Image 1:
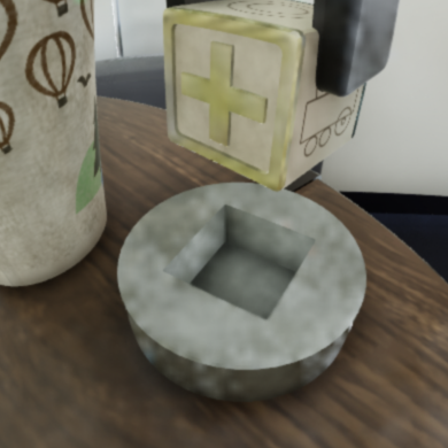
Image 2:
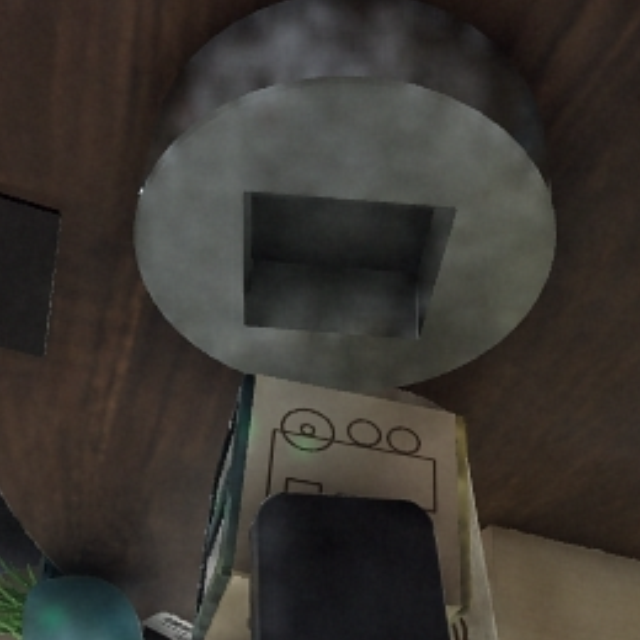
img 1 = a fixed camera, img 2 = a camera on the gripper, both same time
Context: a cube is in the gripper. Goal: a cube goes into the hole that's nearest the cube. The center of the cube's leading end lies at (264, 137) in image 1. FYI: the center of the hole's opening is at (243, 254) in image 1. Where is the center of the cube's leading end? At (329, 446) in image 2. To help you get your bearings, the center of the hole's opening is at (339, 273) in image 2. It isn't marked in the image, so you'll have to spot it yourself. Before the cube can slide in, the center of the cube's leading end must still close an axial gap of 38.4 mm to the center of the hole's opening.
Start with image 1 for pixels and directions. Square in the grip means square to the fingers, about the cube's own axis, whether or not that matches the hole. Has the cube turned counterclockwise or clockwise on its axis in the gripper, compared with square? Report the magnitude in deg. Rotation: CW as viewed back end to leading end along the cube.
0°
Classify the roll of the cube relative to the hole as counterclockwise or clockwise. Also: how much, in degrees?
Clockwise, 10°
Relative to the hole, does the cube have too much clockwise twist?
Yes.
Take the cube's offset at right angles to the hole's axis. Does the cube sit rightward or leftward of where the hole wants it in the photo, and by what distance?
Rightward, 3.3 mm
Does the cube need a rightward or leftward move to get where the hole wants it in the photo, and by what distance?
Leftward, 3.3 mm
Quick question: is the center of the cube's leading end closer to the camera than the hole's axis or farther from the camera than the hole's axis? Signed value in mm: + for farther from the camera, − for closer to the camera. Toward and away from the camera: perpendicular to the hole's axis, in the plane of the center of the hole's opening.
-0.9
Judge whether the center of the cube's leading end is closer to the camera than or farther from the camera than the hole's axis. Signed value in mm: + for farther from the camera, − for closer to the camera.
-0.9
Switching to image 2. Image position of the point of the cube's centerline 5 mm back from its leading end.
(327, 475)
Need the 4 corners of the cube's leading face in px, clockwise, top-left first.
(244, 368), (466, 412), (394, 507), (213, 475)
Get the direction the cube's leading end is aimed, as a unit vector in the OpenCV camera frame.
[0.08, -0.88, 0.47]
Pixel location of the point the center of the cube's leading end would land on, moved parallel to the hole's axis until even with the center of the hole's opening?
(338, 258)
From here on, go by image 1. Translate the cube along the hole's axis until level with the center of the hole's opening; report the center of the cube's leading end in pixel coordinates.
(254, 257)
